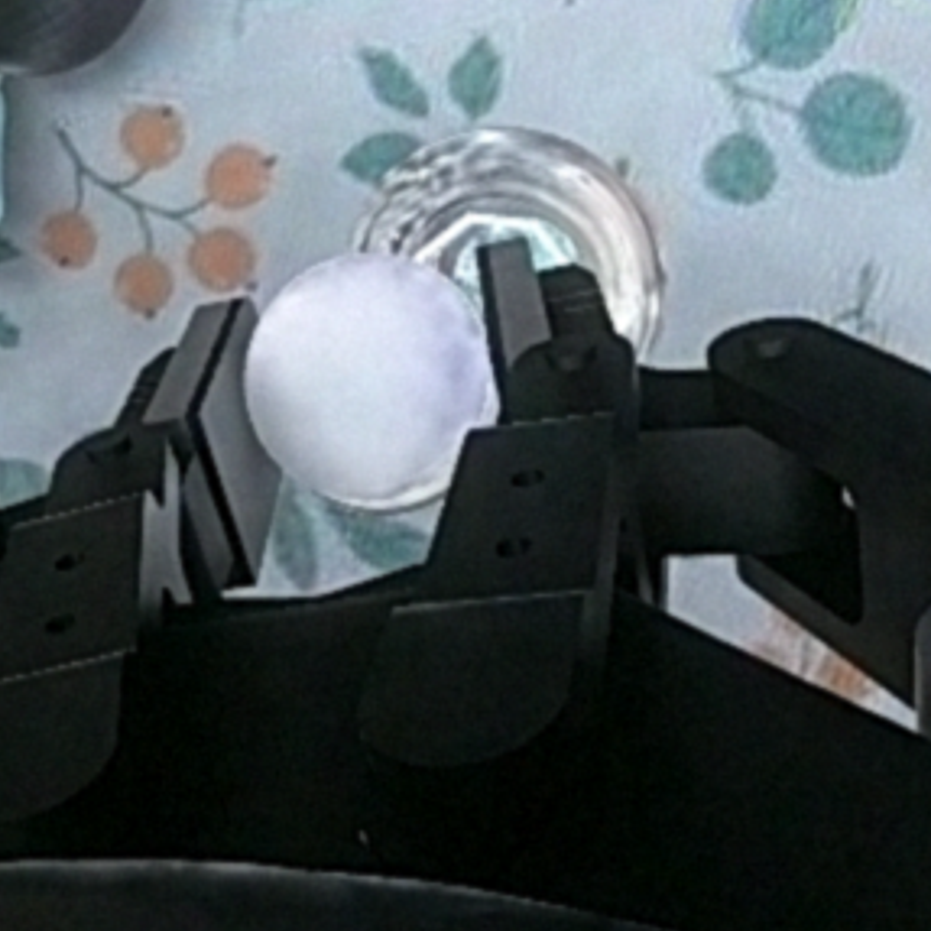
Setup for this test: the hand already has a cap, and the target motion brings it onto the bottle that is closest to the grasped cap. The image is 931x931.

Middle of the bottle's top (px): (492, 300)
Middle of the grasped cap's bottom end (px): (385, 393)
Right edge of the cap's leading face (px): (509, 393)
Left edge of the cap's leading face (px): (265, 392)
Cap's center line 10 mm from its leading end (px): (371, 379)
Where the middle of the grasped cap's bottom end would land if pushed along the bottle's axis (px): (404, 375)
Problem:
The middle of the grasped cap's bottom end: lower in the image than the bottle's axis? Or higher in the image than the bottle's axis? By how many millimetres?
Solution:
Lower, 11 mm
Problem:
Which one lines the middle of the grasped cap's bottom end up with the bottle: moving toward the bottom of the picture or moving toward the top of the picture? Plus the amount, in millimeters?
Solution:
Up, 11 mm
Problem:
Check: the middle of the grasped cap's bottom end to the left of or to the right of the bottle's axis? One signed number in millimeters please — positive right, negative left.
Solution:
-13
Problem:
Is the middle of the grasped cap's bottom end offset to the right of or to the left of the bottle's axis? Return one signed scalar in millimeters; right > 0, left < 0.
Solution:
-13
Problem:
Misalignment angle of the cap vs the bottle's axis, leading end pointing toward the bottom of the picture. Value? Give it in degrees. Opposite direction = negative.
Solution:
+15
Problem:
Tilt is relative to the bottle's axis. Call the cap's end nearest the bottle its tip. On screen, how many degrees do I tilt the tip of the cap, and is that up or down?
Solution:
15°, up
